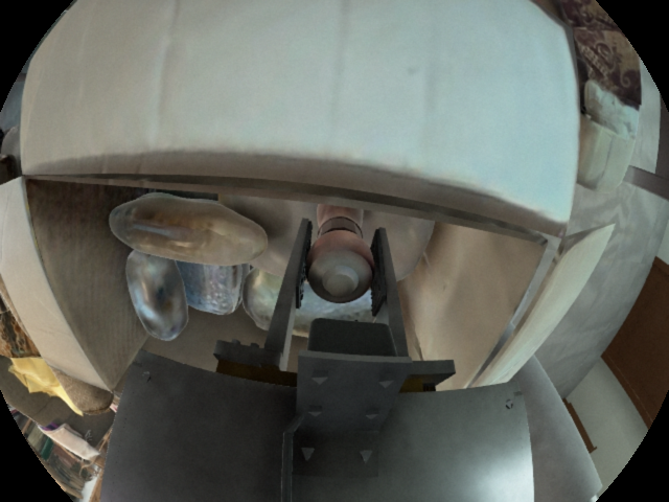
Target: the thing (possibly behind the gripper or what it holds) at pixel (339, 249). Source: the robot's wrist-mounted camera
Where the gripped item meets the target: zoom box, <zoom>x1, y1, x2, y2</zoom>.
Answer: <zoom>290, 190, 400, 300</zoom>
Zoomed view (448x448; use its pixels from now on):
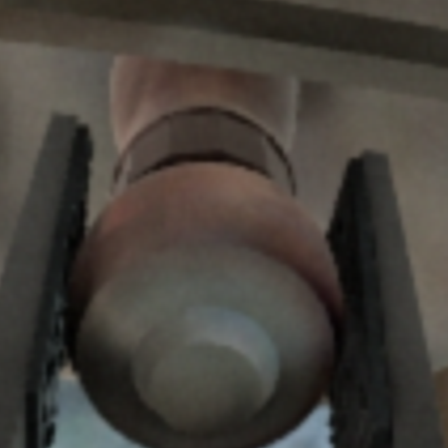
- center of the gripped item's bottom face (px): (204,277)
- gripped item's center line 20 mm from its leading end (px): (205,347)
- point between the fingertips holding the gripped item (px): (212,190)
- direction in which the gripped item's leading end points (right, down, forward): [0.01, -0.46, 0.89]
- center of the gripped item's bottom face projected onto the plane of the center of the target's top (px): (204,213)
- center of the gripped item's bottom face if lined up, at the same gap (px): (202,306)
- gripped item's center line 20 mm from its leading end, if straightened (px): (203,344)
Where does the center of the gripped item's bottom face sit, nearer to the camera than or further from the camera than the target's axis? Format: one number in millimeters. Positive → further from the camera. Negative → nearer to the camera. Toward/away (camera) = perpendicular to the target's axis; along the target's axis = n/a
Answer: -5.2
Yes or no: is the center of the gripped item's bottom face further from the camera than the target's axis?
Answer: no
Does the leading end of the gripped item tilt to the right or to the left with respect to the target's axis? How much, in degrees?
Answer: left, 1 degree
